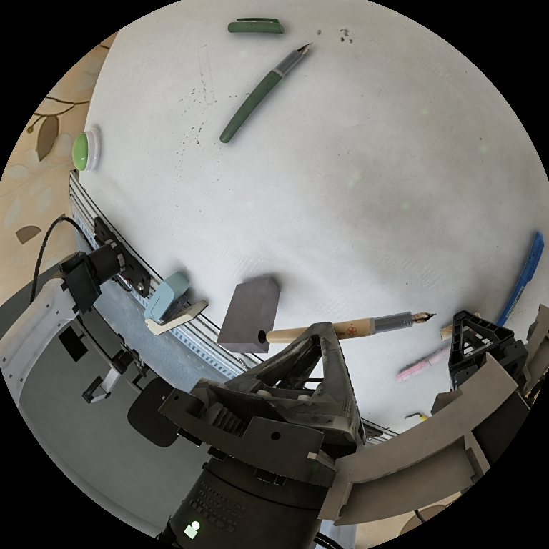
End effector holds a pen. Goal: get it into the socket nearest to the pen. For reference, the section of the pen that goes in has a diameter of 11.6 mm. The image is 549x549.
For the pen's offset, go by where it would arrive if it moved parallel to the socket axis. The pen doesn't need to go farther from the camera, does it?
Yes, it does.
